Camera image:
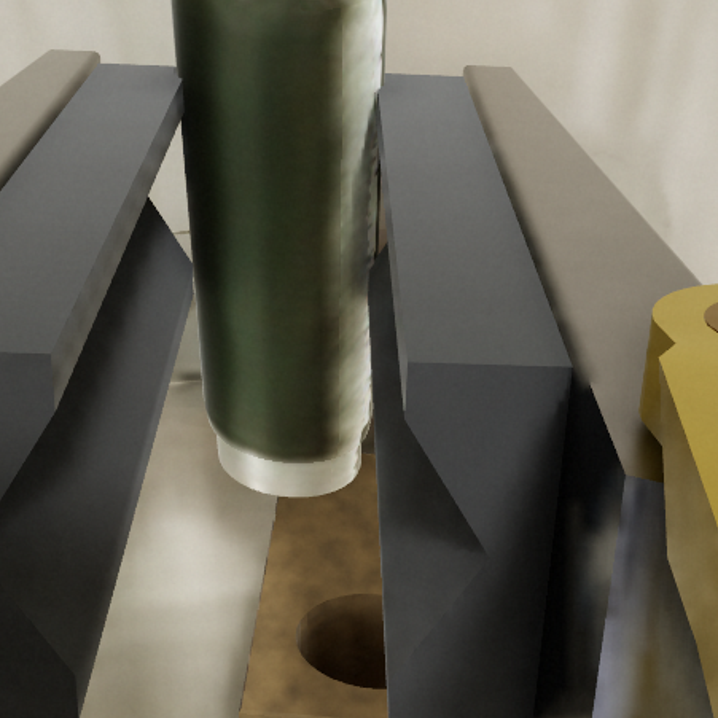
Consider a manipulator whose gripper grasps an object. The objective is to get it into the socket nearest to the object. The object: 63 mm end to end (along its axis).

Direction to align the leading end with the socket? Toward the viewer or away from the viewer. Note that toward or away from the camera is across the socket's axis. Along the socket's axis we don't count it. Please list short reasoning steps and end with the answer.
Leading end at (289, 457), socket at (372, 640)
Gap along the axis ≈ 25.7 mm
Pushed straight in, it lands at (295, 601)
Its miss has a component of 38.8 px away from the viewer
Scale that way ≈ 6.78 px/mm
Offset = 38.8 / 6.78 = 5.7 mm
Answer: Toward
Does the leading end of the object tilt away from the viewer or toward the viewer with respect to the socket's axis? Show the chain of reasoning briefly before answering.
If it were straight, the object would be seen about 42° from end-on
It's seen about 45° from end-on
Its top leans 45 - 42 = 3° away from the viewer, so its leading end points toward the viewer
Answer: Toward
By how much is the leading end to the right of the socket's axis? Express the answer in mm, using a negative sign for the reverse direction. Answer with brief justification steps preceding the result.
Leading end at (289, 457), socket at (372, 640)
Gap along the axis ≈ 25.7 mm
Pushed straight in, it lands at (295, 601)
Its miss has a component of 76.9 px to the left
Scale that way ≈ 8.37 px/mm
Offset = 76.9 / 8.37 = 9.2 mm
Answer: -9.2
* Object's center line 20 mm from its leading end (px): (286, 310)
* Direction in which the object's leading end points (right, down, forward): [-0.04, 0.64, 0.76]
